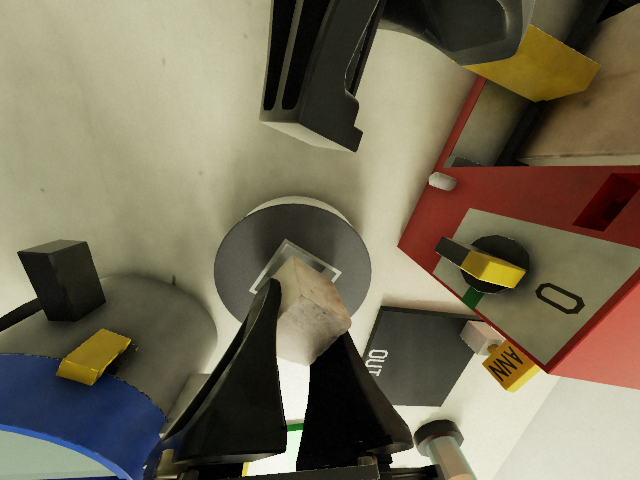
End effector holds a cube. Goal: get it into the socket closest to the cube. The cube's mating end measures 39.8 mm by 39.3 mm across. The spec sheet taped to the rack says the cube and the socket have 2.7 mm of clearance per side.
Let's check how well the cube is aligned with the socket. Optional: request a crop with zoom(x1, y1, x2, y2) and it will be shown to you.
zoom(240, 220, 380, 360)
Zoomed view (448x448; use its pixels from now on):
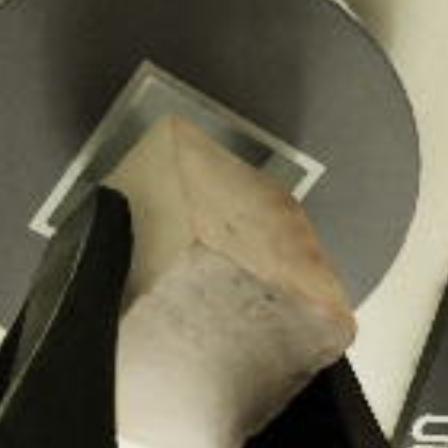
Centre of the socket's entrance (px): (177, 197)
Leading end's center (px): (176, 216)
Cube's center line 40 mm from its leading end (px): (204, 369)
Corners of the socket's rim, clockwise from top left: (145, 73), (310, 170), (204, 302), (44, 224)
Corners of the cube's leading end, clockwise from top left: (166, 106), (296, 194), (185, 309), (46, 240)
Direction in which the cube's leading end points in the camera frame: [-0.23, -0.40, 0.89]
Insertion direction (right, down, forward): [-0.08, -0.35, 0.93]
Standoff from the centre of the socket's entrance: 0.80 cm
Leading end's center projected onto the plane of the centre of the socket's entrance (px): (178, 196)
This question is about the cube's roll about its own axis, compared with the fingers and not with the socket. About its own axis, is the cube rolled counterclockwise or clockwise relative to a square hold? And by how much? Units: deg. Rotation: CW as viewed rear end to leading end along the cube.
Clockwise, 6°
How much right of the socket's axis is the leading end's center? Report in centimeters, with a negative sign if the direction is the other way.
0.01
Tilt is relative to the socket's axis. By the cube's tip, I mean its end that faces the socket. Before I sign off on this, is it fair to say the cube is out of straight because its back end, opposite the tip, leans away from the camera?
Yes
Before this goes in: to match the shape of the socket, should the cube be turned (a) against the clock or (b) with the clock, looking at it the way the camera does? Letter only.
a
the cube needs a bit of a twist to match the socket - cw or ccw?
ccw
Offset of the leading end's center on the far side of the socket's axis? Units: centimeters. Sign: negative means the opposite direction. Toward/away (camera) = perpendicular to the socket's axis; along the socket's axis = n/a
-0.01
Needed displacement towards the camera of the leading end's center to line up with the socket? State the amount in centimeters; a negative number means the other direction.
-0.01
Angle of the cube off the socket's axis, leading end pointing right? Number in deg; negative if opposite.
-9
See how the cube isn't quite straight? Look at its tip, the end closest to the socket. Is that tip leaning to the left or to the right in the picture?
Left
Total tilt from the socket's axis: 10°
